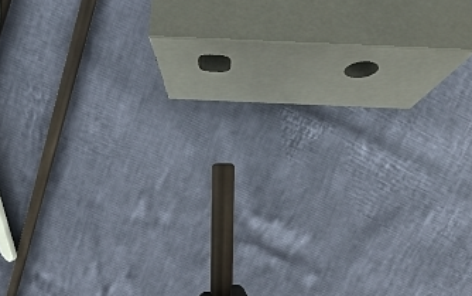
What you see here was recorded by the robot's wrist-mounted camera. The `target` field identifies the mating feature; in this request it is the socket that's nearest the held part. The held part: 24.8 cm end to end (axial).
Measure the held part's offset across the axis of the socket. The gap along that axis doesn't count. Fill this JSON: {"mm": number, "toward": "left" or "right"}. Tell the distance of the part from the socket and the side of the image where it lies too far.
{"mm": 4, "toward": "right"}
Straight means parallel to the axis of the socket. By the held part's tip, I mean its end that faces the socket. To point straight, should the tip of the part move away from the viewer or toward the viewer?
away
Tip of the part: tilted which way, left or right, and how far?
2° to the left
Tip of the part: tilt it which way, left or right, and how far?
2° to the right
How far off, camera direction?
3 mm too close to the camera.
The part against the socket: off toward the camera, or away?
toward the camera
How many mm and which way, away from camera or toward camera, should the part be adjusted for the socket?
3 mm away from the camera.
